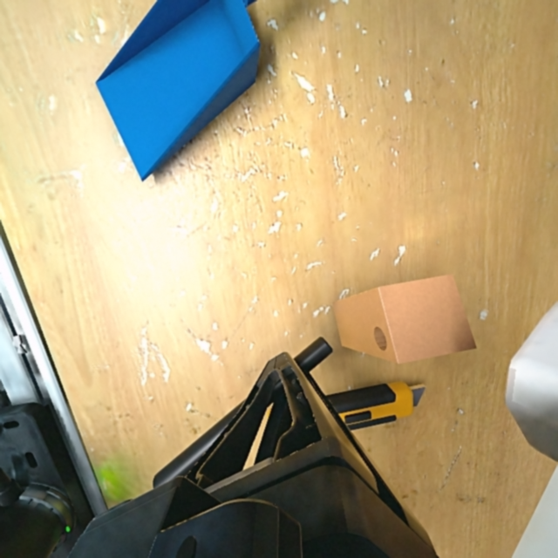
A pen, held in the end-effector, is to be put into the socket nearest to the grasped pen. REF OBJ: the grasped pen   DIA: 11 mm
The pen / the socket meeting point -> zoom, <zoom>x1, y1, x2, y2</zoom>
<zoom>260, 270, 420, 430</zoom>
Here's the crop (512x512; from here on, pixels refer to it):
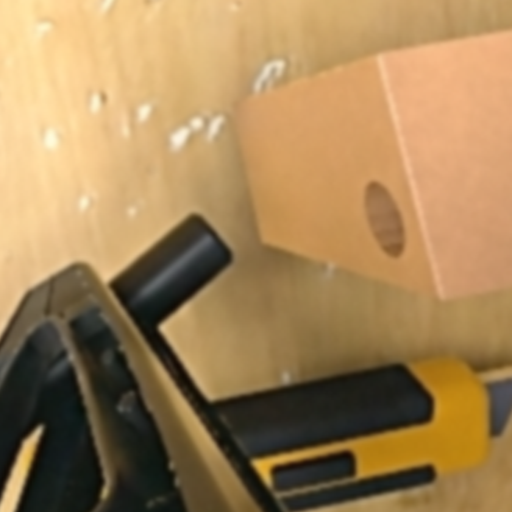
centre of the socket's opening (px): (383, 218)
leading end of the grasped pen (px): (216, 232)
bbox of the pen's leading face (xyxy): [195, 207, 237, 258]
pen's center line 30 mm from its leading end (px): (83, 345)
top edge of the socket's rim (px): (371, 180)
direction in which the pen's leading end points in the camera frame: [0.77, -0.64, 0.03]
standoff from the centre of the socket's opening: 28.5 mm
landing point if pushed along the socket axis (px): (372, 202)
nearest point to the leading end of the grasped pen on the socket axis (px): (223, 249)
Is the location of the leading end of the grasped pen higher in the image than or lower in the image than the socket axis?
higher
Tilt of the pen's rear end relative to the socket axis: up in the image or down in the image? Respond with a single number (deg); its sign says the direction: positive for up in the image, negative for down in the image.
-28
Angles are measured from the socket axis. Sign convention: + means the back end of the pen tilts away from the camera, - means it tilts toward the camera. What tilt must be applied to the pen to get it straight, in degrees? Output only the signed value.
-13
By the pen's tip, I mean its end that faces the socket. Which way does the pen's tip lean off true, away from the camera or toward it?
Toward
